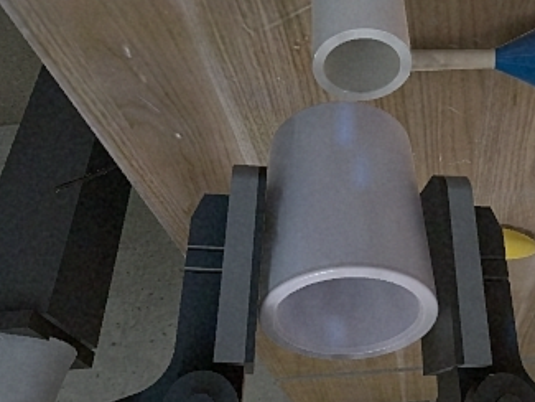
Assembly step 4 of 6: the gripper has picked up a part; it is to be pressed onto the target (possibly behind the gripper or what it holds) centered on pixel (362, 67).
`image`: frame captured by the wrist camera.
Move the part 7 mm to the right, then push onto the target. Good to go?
No. Tilt the part's tail end 7.9° away from the viewer, pivoting on its leading end. Then make that move, and slide it straight on.
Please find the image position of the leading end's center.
(340,154)
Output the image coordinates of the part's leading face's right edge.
(410,149)
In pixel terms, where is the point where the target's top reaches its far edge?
(363,101)
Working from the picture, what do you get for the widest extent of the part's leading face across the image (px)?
141 px
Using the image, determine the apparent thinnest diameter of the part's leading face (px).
100 px
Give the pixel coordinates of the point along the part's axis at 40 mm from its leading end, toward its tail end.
(347,301)
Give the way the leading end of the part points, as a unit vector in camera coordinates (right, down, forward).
[-0.05, -0.71, 0.70]
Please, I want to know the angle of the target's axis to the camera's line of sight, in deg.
45.1°
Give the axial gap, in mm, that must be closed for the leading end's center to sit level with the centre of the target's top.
28 mm
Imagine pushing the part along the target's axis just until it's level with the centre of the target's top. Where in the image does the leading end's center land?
(336,70)
